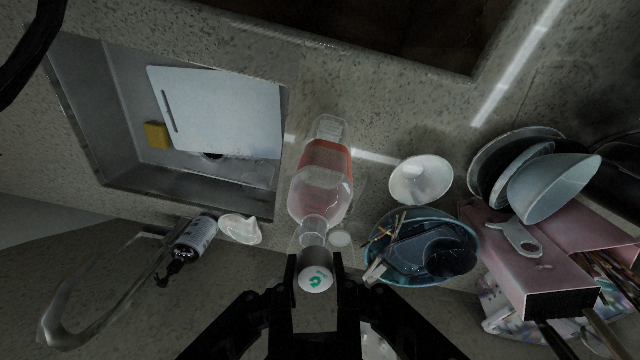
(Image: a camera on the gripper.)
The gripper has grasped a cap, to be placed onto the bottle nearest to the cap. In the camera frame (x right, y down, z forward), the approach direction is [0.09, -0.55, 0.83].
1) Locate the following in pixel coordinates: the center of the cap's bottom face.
(314, 259)
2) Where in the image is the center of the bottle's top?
(312, 241)
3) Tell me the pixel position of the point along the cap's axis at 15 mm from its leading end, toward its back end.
(314, 272)
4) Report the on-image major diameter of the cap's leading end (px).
35
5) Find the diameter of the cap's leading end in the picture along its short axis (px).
29
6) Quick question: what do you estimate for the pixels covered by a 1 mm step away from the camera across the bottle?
0.7
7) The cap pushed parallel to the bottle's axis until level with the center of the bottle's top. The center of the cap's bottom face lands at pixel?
(317, 241)
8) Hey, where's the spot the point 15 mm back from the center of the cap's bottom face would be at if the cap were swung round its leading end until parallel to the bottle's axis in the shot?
(312, 274)
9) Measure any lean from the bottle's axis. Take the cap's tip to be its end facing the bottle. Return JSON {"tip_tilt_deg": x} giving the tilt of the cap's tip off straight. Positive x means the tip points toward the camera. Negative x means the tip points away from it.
{"tip_tilt_deg": -14}
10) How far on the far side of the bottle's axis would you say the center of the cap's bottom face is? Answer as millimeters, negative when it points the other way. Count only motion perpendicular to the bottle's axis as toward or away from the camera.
-1
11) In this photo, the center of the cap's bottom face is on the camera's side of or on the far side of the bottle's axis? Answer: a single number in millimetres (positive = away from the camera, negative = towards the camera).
-1
